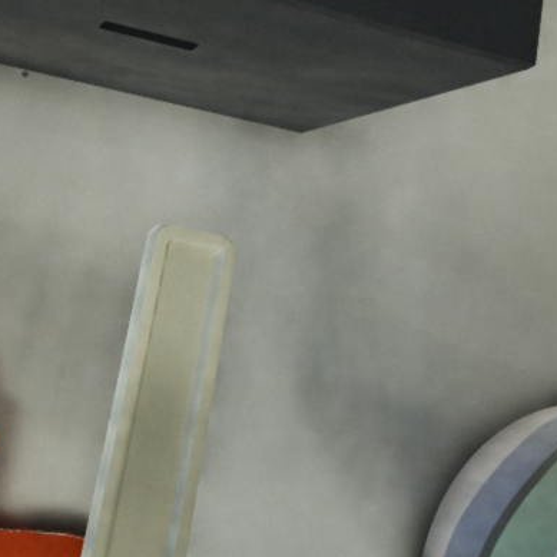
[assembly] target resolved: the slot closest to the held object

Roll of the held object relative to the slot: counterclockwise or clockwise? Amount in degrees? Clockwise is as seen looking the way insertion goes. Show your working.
Across its leading end, its midline runs from (153, 221) to (233, 240)
Matched to the slot, that would run from (152, 221) to (235, 240)
So it's rolled about 6° clockwise
Answer: Clockwise, 6°
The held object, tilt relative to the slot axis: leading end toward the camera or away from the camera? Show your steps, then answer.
Leading end at (194, 231)
30 mm back along its center line: (139, 526)
If it were straight, that would be at (142, 523)
The difference has a component of 4.0 px toward the camera
At about 2.24 px/mm, that's 4.0 / 2.24 = 1.8 mm
Its back end leans asin(1.8 / 30) = 3° that way, so its leading end points away from the camera
Answer: Away
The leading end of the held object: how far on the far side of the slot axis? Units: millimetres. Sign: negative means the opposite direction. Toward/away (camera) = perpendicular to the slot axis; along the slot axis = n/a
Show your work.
Leading end at (194, 231), slot at (149, 36)
Gap along the axis ≈ 21.7 mm
Pushed straight in, it lands at (228, 38)
Its miss has a component of 12.4 px toward the camera
Scale that way ≈ 2.18 px/mm
Offset = 12.4 / 2.18 = 5.7 mm
Answer: -5.7
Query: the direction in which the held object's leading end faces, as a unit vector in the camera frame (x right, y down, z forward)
[0.17, -0.95, 0.25]
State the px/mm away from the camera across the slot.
2.1
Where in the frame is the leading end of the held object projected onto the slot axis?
(113, 220)
